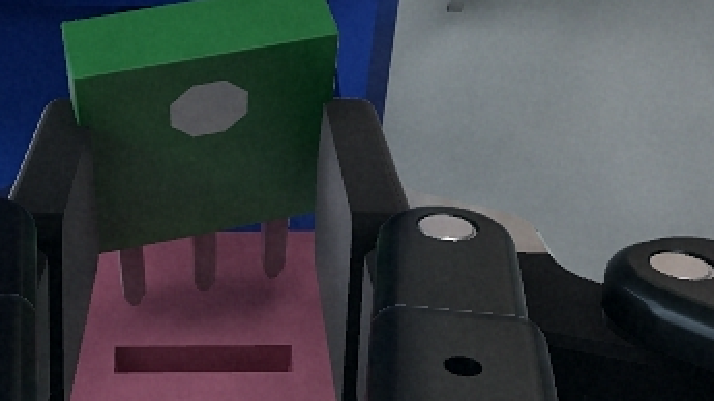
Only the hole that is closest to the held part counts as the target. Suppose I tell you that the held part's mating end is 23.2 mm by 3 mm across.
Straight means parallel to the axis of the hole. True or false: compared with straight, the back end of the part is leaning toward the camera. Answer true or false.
false
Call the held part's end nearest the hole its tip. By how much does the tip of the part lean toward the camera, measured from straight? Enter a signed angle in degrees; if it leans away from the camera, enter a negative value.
3°
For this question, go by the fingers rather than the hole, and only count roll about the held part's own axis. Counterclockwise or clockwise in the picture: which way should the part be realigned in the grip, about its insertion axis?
clockwise
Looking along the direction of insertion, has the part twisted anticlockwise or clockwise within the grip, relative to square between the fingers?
anticlockwise
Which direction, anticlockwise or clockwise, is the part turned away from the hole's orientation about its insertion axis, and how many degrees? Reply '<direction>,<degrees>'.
anticlockwise,12
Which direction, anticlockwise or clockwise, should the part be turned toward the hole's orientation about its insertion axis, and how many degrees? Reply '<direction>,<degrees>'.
clockwise,12
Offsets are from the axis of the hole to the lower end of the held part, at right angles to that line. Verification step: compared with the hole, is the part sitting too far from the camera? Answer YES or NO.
YES
